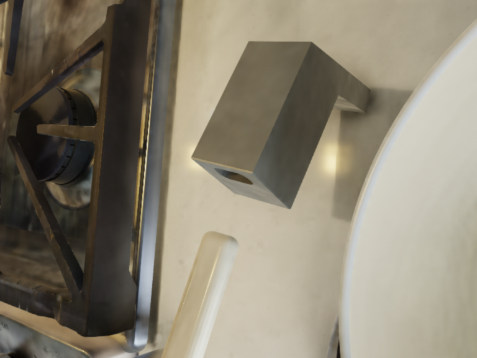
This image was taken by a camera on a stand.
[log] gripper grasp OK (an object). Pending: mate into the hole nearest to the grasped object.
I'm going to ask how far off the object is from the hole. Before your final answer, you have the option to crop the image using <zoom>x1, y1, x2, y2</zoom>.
<zoom>90, 78, 370, 358</zoom>
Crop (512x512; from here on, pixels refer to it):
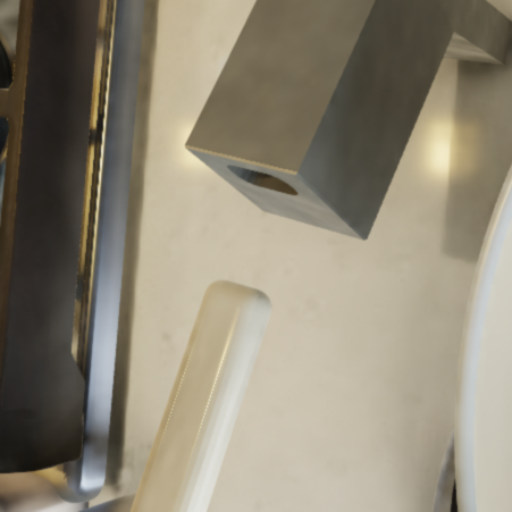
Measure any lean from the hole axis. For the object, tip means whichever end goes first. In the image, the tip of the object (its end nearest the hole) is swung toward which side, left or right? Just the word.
left
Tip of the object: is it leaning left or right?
Left.
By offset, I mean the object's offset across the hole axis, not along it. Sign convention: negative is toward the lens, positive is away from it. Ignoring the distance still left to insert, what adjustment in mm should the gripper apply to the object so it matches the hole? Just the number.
-4.8
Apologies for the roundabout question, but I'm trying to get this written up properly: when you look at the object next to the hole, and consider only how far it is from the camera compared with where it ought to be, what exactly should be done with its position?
Move it closer to the camera
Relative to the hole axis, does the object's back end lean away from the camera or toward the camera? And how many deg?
3° away
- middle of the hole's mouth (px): (262, 180)
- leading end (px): (243, 284)
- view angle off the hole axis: 77°
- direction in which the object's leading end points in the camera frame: [0.30, -0.94, 0.17]
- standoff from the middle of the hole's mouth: 20.9 mm
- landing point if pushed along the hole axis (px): (283, 195)
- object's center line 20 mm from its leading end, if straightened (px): (202, 375)
